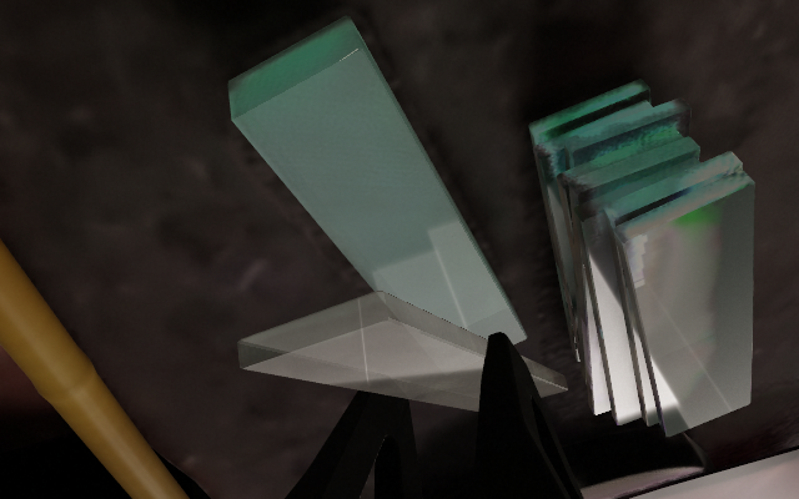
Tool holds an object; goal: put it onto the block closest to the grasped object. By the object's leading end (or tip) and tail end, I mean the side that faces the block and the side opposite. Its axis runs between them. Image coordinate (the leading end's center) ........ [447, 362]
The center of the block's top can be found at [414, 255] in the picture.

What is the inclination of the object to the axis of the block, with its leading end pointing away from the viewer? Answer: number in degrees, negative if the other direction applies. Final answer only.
-20
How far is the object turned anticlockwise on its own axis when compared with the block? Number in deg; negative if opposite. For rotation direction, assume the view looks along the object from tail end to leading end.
7
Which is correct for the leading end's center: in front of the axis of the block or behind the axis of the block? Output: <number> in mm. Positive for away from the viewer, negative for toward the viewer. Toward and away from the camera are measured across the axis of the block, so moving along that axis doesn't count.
3.6
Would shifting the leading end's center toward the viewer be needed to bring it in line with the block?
yes
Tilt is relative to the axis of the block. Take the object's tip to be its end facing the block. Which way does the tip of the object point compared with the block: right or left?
Right
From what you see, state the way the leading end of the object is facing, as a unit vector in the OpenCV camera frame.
[-0.19, -0.91, 0.38]
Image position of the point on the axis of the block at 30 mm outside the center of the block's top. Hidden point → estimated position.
[446, 346]
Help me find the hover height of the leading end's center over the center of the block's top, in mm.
32.0 mm
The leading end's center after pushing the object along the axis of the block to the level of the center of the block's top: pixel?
[413, 264]
